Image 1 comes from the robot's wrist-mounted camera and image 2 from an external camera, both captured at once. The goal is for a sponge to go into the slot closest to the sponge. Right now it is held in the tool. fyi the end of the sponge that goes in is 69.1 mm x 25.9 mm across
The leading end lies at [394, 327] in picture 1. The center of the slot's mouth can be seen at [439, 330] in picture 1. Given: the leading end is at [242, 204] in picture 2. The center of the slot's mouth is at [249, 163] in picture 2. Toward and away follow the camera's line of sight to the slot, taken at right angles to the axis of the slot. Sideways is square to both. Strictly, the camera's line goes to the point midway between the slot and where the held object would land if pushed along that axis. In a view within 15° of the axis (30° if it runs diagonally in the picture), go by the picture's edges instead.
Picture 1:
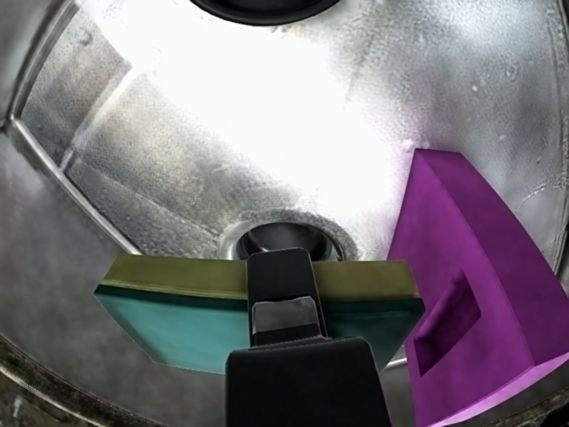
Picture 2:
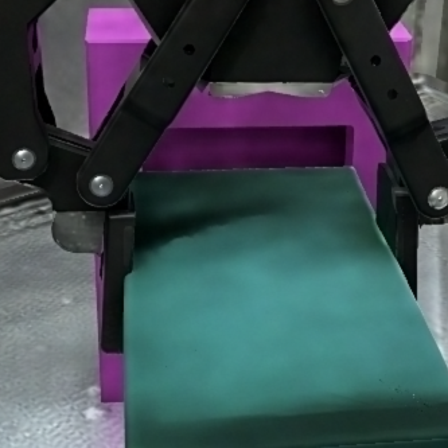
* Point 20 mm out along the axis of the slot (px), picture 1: [403, 334]
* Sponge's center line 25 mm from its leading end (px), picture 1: [341, 330]
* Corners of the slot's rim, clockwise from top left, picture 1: [460, 263], [482, 314], [420, 378], [412, 338]
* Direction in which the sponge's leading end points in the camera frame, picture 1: [1.00, 0.00, -0.07]
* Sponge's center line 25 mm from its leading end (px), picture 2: [250, 244]
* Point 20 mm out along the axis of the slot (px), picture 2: [256, 190]
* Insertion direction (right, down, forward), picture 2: [-0.19, -0.40, 0.90]
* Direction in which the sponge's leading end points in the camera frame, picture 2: [-0.19, -0.38, 0.90]
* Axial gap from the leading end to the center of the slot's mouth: 25 mm
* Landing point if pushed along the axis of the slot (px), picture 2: [234, 168]
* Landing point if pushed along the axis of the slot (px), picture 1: [442, 322]
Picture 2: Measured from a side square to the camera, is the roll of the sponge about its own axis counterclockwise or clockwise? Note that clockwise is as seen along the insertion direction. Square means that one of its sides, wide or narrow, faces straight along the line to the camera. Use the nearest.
Clockwise
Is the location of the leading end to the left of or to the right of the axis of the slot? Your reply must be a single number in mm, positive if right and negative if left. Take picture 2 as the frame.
-5
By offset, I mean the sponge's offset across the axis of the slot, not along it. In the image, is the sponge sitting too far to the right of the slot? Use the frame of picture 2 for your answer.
No
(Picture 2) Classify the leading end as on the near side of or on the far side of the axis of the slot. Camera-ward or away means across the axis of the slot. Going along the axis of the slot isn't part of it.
Far side
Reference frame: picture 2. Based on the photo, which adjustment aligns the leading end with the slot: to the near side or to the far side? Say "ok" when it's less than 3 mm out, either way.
ok
